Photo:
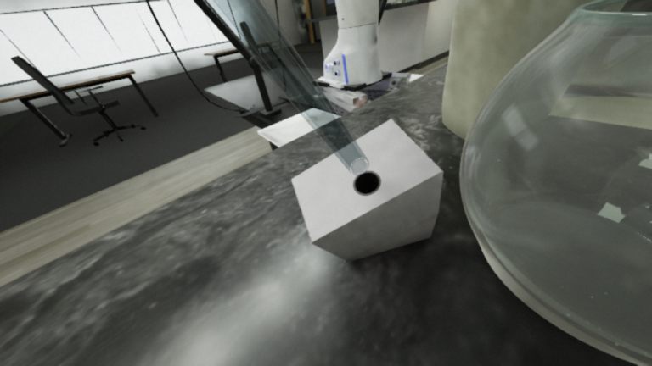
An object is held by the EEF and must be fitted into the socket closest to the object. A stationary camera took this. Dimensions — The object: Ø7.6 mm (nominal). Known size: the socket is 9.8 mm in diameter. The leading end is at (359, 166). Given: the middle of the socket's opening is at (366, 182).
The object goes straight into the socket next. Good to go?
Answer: No. Swing the object's rear end 6.2 degrees right, pivoting on its leading end. Then slide it straight in.
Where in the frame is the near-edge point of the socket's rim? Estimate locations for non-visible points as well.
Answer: (371, 192)
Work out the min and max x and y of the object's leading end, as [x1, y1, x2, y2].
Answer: [349, 157, 369, 175]
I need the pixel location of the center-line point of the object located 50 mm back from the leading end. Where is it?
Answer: (252, 24)
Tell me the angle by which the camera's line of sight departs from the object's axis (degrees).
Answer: 38.3 degrees
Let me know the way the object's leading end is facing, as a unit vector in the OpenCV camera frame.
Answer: [0.50, 0.44, 0.75]
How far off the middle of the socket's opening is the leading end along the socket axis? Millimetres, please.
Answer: 12.3 mm
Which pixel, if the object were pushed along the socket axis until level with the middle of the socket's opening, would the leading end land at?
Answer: (367, 182)
